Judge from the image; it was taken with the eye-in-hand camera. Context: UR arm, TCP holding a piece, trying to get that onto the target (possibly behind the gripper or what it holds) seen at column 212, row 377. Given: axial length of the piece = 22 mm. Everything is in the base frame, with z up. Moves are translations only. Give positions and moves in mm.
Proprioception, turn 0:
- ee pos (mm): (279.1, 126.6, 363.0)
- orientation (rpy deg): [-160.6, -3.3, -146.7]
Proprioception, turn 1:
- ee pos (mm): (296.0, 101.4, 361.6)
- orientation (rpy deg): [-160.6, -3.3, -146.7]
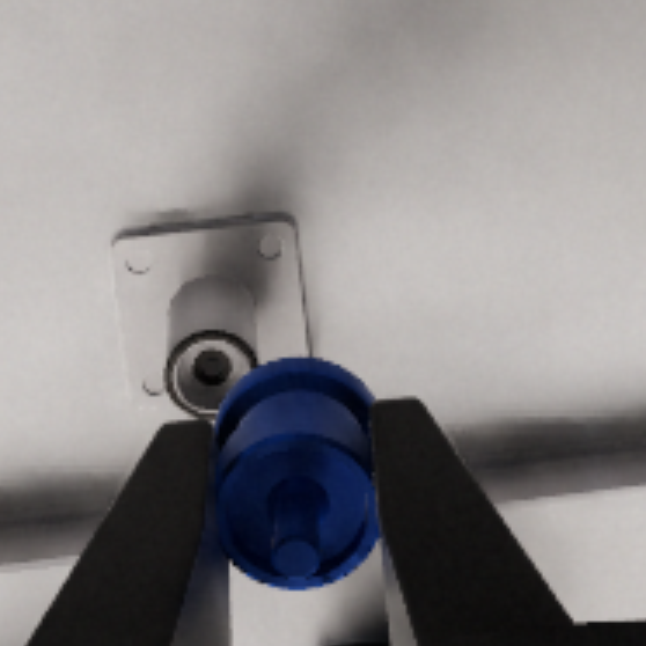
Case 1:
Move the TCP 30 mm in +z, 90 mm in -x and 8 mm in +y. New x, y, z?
(206.0, 109.4, 391.6)

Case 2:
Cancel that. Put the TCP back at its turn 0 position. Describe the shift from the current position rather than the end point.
(-16.9, 25.2, 1.4)
